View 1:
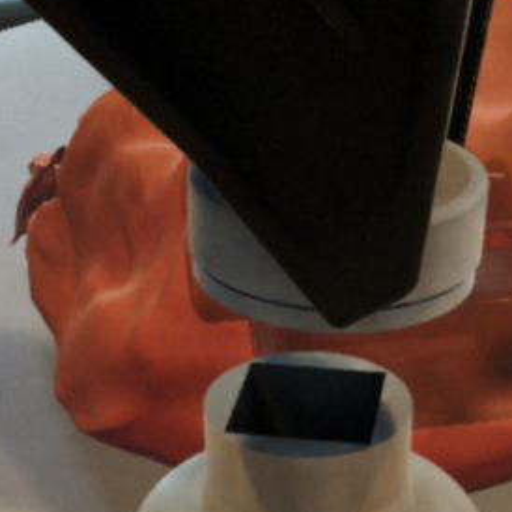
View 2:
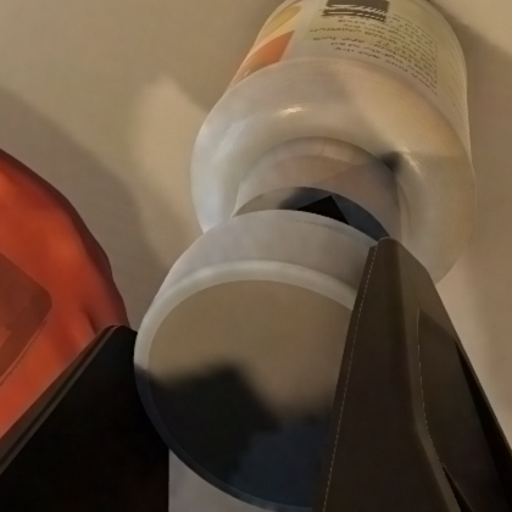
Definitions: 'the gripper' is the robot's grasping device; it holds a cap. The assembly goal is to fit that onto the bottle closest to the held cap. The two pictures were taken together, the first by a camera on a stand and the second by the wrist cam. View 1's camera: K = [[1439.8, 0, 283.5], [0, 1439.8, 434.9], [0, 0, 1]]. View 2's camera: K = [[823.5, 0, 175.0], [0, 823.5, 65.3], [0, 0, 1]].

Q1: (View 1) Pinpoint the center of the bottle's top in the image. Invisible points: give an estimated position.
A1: (307, 401)

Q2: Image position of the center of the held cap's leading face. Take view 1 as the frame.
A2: (333, 267)

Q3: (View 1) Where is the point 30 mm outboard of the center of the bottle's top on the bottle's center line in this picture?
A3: (308, 212)

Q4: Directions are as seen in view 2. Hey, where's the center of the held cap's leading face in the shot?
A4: (296, 328)

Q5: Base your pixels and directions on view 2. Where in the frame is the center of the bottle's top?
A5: (307, 266)

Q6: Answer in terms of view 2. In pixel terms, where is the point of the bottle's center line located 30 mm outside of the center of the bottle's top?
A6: (277, 389)

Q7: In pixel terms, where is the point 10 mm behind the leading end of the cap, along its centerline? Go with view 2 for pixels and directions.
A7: (283, 375)

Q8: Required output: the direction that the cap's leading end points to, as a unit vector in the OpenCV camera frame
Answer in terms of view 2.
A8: [0.30, -0.33, 0.89]

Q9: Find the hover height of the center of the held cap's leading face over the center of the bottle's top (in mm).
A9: 24

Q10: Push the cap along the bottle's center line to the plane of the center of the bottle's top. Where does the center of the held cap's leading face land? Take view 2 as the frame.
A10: (318, 237)

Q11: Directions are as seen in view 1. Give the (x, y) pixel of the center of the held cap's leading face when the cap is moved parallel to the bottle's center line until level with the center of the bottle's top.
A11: (332, 419)

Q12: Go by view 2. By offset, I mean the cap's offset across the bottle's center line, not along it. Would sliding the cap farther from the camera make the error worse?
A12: No

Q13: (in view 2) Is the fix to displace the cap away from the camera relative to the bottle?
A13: Yes

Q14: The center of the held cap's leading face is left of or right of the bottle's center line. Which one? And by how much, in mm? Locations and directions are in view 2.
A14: 1 mm right

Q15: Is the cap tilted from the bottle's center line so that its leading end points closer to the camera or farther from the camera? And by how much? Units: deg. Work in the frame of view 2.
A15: 1.1° farther

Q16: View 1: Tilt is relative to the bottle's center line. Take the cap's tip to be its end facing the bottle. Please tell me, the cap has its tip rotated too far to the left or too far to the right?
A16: Too far to the left.

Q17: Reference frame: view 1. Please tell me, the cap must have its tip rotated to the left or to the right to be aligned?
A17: To the right.
